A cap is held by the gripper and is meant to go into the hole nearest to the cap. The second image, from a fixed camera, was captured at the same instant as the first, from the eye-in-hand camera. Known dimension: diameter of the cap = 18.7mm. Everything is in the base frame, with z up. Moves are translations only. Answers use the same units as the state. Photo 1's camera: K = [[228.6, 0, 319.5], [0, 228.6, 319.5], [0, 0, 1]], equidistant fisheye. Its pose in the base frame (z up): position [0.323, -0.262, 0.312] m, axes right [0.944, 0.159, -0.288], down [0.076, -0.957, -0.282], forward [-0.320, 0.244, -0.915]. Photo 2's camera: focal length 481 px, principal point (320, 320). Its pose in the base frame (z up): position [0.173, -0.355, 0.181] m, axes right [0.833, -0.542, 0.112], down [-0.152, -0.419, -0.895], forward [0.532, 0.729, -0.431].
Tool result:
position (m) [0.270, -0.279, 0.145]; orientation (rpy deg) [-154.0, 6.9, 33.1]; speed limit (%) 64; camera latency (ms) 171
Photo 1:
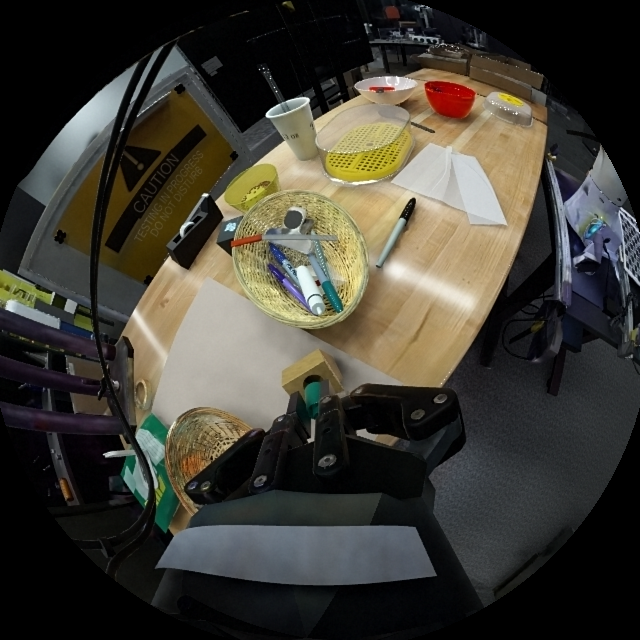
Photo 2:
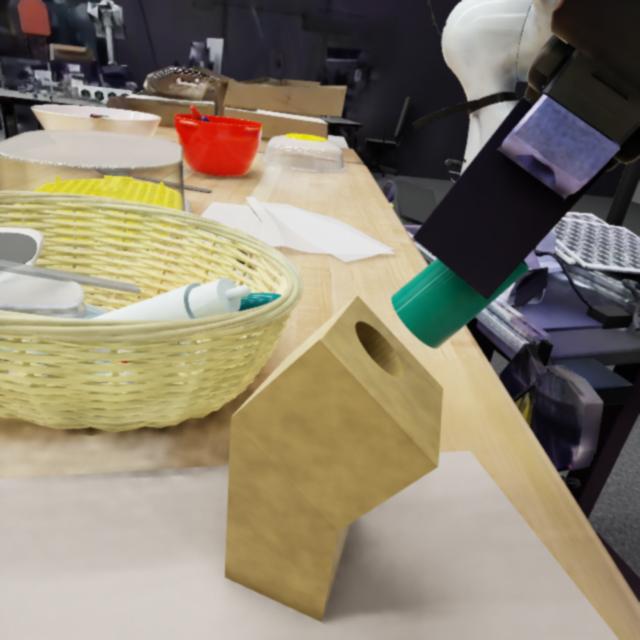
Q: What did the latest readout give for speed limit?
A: 64%

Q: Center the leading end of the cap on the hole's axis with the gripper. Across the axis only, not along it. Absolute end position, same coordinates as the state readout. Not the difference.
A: [0.270, -0.279, 0.145]
